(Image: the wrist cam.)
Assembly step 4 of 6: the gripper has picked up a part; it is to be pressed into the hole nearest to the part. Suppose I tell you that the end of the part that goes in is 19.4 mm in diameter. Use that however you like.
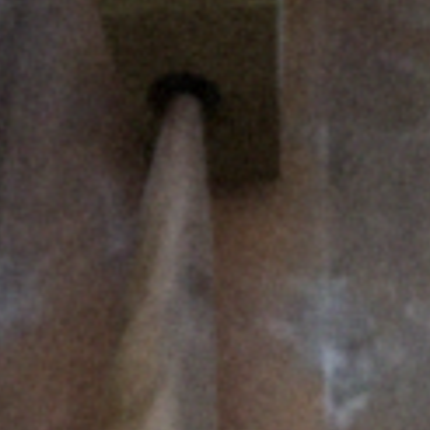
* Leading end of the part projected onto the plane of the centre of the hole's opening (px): [185, 92]
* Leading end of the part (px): [184, 98]
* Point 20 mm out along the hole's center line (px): [180, 162]
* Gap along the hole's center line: 2 mm

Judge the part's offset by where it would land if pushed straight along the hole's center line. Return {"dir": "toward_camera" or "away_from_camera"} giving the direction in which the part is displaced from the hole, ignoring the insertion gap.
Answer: {"dir": "toward_camera"}

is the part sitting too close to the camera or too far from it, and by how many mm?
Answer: too close to the camera, 3 mm
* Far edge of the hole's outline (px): [182, 124]
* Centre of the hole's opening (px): [184, 99]

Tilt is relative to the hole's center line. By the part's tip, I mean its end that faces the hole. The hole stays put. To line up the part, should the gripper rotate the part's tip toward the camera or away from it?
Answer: Rotate the tip 4° away from the camera.

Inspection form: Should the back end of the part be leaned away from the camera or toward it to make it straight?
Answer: The back end should be leaned 4° toward the camera.
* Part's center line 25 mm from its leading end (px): [177, 182]
